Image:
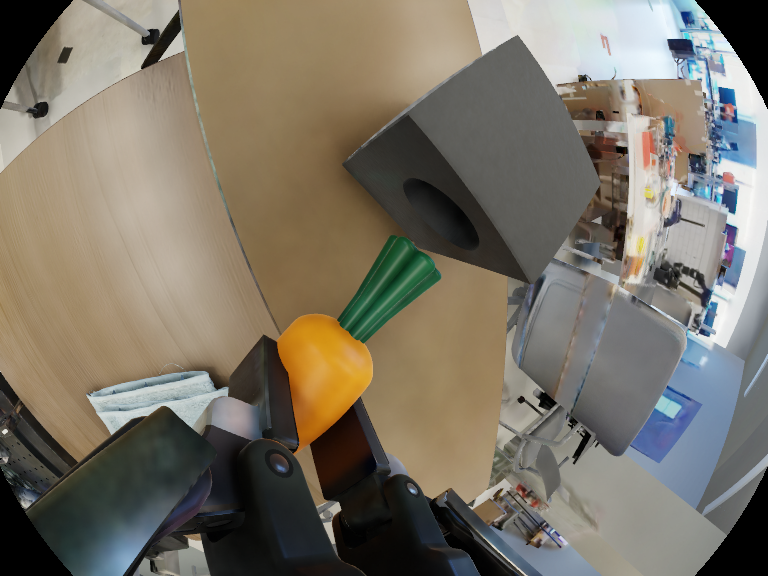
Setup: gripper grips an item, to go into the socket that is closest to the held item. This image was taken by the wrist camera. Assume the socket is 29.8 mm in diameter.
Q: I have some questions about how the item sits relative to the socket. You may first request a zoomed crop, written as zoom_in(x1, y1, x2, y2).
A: zoom_in(220, 100, 600, 480)
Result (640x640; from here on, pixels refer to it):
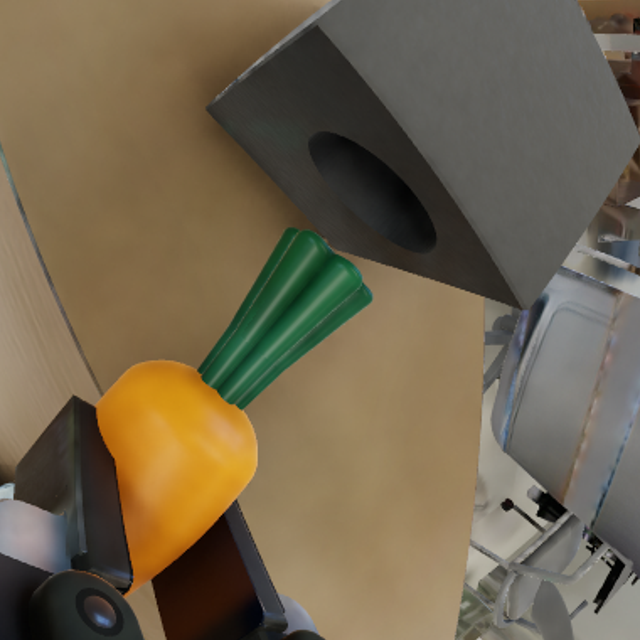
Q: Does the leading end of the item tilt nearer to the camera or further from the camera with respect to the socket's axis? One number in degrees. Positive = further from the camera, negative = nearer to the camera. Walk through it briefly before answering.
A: If it were straight, the item would be seen about 78° from end-on
It's seen about 78° from end-on
Its rear end leans 78 - 78 = 0°
=> 0
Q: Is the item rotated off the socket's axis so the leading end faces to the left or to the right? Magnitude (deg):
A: 2° left
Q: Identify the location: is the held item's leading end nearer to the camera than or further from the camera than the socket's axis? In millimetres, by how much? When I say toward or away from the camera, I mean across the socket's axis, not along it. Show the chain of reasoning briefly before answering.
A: Leading end at (335, 257), socket at (370, 194)
Gap along the axis ≈ 12.1 mm
Pushed straight in, it lands at (378, 210)
Its miss has a component of 6.3 px further from the camera
Scale that way ≈ 1.82 px/mm
Offset = 6.3 / 1.82 = 3.5 mm
=> 3.5 mm further
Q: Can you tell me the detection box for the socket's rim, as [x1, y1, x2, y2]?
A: [308, 131, 436, 253]
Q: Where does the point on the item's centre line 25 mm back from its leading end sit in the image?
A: (243, 362)
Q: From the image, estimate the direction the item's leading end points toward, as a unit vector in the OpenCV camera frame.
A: [0.66, -0.75, 0.04]
